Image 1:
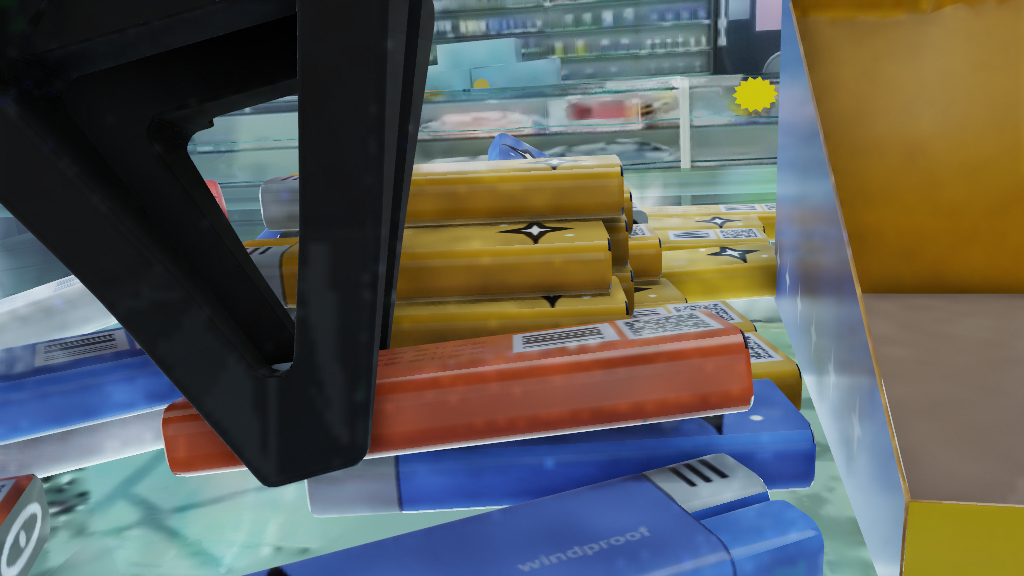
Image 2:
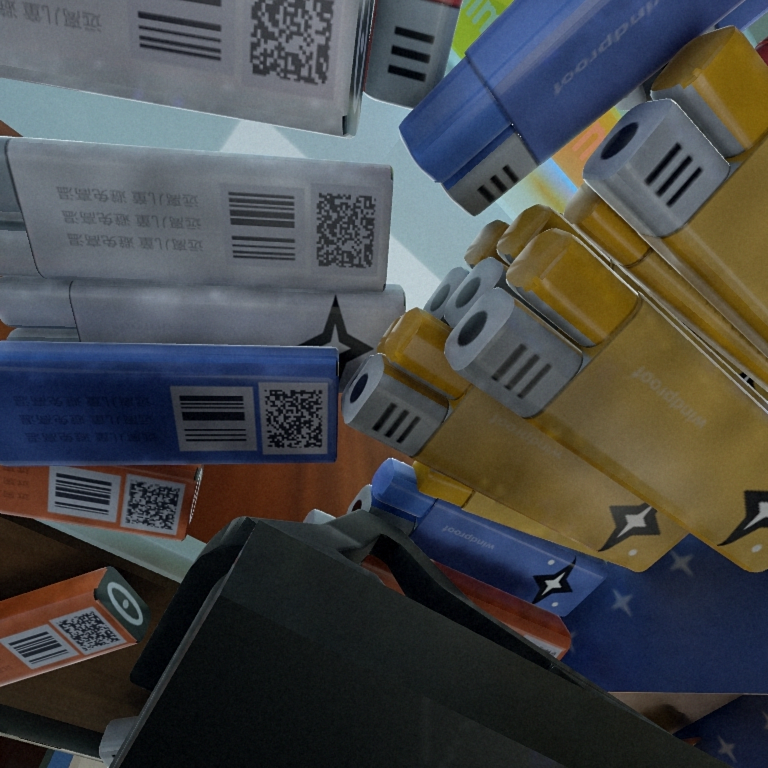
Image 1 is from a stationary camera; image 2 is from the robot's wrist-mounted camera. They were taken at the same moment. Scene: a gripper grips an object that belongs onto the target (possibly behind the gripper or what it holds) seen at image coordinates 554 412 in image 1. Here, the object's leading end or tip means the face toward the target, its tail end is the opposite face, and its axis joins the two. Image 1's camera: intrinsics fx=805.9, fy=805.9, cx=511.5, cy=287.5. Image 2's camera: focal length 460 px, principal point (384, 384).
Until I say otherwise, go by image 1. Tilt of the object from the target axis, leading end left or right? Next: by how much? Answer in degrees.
4° right

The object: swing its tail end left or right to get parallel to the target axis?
Right

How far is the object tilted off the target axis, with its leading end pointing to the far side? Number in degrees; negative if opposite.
-9

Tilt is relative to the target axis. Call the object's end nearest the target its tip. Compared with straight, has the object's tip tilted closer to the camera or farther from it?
Closer to the camera.

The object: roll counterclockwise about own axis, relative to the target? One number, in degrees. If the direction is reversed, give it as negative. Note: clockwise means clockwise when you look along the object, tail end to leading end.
0

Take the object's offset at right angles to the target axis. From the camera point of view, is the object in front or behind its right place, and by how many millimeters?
In front, 15.8 mm

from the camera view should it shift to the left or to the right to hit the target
to the right

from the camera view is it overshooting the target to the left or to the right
to the left

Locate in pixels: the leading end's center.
(464, 427)

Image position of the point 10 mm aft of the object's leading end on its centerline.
(455, 363)

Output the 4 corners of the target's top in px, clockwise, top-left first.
(329, 399), (770, 374), (818, 427), (299, 457)

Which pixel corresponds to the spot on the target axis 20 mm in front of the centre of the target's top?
(549, 301)

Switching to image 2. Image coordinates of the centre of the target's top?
(488, 558)

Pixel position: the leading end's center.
(421, 593)

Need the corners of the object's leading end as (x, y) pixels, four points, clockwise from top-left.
(312, 503), (554, 610), (510, 667), (270, 573)

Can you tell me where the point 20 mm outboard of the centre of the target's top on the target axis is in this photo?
(512, 619)

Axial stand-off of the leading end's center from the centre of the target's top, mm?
5.3 mm

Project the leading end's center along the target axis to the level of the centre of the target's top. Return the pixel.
(418, 578)

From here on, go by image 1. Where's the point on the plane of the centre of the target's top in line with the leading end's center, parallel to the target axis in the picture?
(466, 459)

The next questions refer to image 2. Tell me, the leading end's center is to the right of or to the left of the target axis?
Left

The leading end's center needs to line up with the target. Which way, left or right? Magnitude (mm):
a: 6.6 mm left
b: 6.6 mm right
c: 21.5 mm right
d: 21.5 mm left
c
